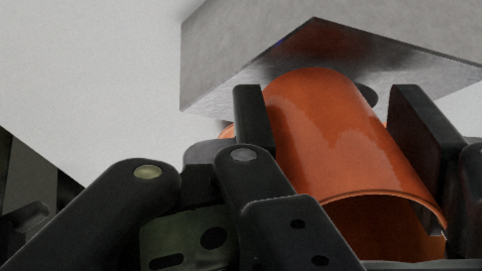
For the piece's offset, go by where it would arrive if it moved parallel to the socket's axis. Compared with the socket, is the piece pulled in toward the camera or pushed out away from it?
Pulled in

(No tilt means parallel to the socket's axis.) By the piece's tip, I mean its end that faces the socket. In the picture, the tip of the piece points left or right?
left

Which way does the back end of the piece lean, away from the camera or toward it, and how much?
Toward the camera, 32 degrees.

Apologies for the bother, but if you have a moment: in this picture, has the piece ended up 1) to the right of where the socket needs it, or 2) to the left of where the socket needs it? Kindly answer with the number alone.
2

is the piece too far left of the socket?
yes

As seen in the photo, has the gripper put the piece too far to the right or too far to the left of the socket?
It has put it too far to the left.
